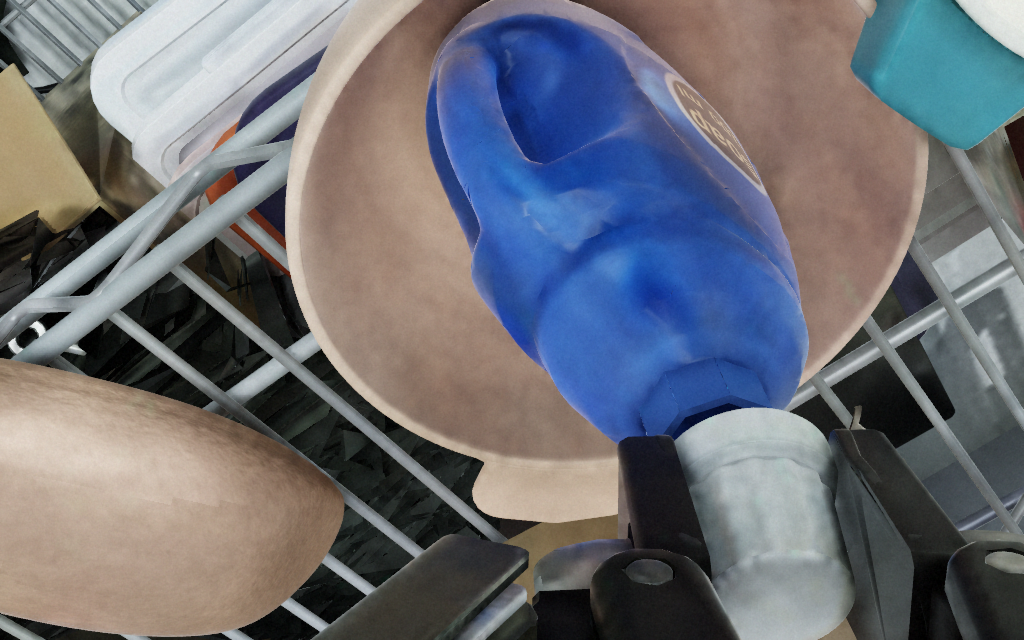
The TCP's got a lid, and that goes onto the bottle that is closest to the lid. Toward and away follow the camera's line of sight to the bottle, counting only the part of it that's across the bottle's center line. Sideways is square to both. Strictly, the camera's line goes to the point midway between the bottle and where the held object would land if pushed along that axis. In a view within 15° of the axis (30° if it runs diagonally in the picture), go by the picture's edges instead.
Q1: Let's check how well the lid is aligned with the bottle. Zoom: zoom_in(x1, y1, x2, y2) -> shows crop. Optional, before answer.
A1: zoom_in(480, 210, 910, 640)
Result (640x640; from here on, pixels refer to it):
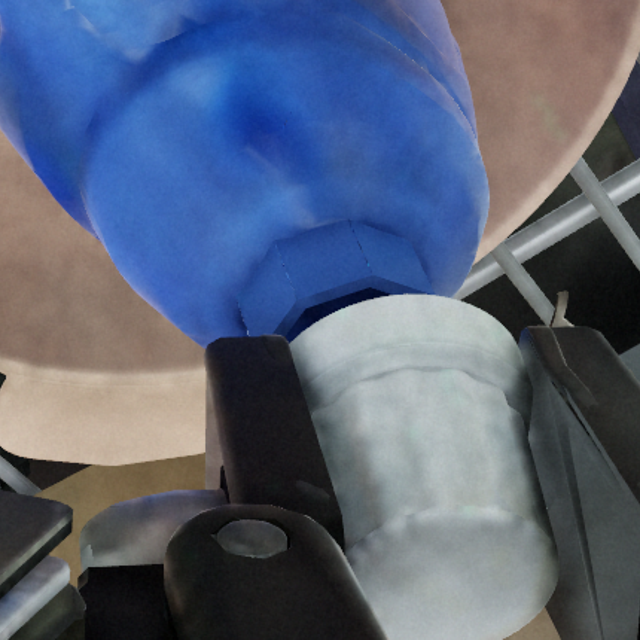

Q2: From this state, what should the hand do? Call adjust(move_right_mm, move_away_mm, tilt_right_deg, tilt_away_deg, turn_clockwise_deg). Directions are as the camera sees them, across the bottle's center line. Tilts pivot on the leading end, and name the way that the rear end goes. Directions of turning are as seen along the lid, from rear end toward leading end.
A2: adjust(-1.9, 3.4, 6, 1, 0)
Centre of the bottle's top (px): (354, 352)
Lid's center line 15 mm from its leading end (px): (423, 513)
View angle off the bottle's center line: 46°
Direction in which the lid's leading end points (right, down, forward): [-0.04, -0.63, 0.78]
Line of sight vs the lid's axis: 47°
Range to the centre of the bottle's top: 18.2 cm
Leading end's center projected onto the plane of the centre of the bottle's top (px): (363, 322)
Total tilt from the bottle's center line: 6°
